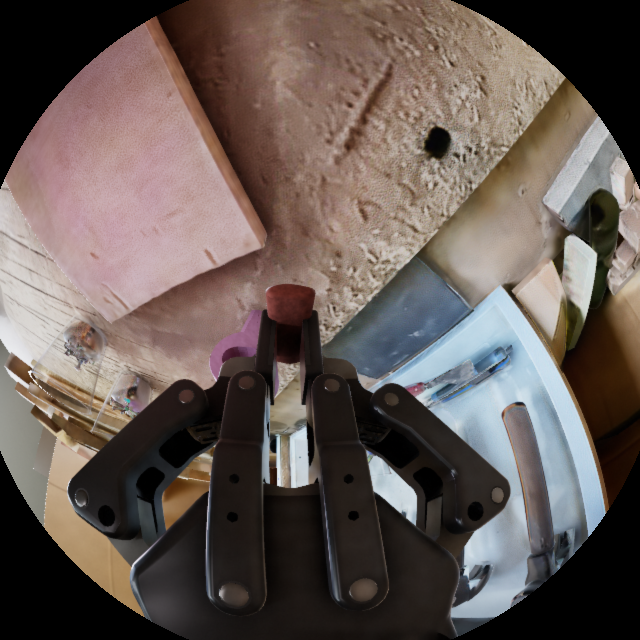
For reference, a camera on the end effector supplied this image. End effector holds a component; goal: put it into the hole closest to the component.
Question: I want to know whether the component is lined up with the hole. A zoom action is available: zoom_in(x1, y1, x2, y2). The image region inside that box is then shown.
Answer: zoom_in(220, 170, 470, 420)
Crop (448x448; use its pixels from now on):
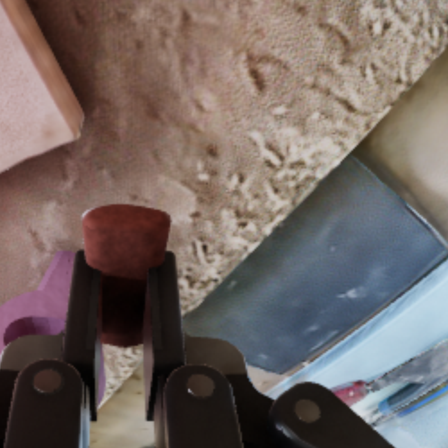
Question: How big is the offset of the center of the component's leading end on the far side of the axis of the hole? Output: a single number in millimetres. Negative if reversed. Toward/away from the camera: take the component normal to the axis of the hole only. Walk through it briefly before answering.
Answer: Leading end at (122, 332), hole at (40, 336)
Gap along the axis ≈ 9.1 mm
Pushed straight in, it lands at (122, 350)
Its miss has a component of 25.4 px toward the camera
Scale that way ≈ 2.73 px/mm
Offset = 25.4 / 2.73 = 9.3 mm
Final answer: -9.3
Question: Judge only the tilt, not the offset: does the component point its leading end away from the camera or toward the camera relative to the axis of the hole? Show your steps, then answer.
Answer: Leading end at (122, 332)
30 mm back along its center line: (125, 250)
If it were straight, that would be at (121, 257)
The difference has a component of 7.5 px away from the camera
At about 3.07 px/mm, that's 7.5 / 3.07 = 2.4 mm
Its rear end leans asin(2.4 / 30) = 5° that way, so its leading end points toward the camera
Final answer: Toward
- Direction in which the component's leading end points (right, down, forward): [-0.12, 0.75, 0.65]
